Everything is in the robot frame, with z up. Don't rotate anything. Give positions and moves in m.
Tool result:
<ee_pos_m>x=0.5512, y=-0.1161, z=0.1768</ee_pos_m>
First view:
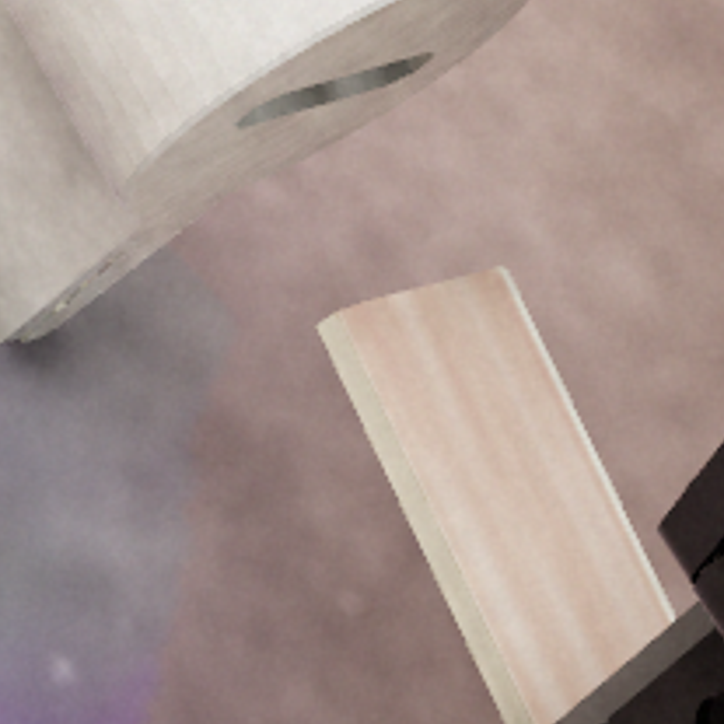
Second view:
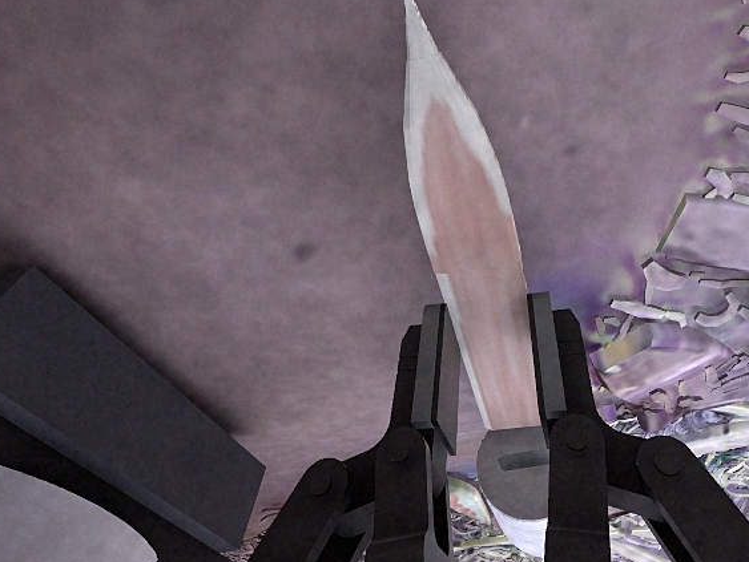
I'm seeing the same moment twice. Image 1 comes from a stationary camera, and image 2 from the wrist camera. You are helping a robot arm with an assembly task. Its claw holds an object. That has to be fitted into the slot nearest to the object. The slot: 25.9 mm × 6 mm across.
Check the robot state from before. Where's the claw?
x=0.5512, y=-0.1161, z=0.1768
